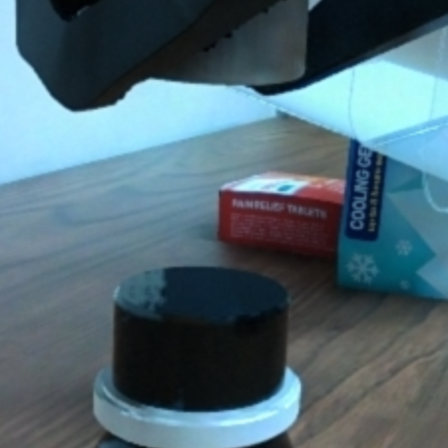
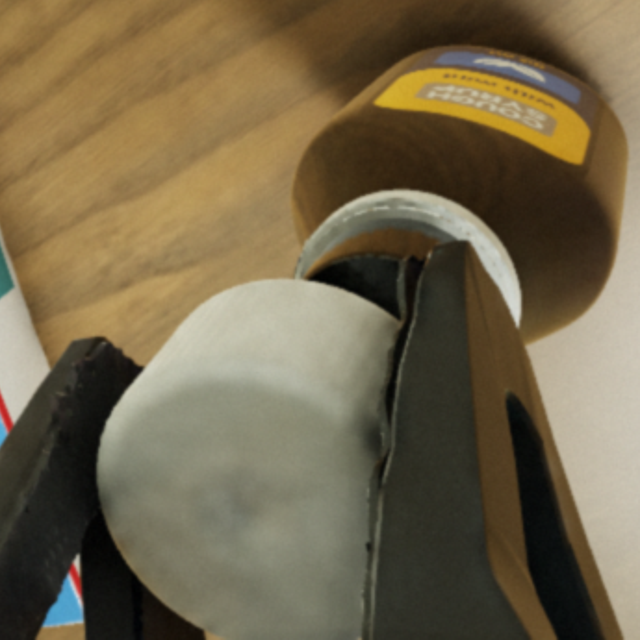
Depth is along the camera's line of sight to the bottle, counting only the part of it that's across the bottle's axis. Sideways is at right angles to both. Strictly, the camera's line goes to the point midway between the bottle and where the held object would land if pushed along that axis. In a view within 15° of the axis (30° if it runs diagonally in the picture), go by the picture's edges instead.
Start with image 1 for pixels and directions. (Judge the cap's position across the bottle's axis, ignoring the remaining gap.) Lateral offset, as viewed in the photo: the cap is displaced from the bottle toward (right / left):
Left

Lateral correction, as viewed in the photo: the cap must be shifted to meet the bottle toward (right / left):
Right

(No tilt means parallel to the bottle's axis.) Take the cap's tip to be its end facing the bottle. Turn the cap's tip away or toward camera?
toward

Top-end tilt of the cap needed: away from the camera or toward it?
The top end needs tilting 5° away from the camera.

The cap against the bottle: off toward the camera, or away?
away

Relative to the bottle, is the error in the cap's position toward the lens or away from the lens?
Away from the lens
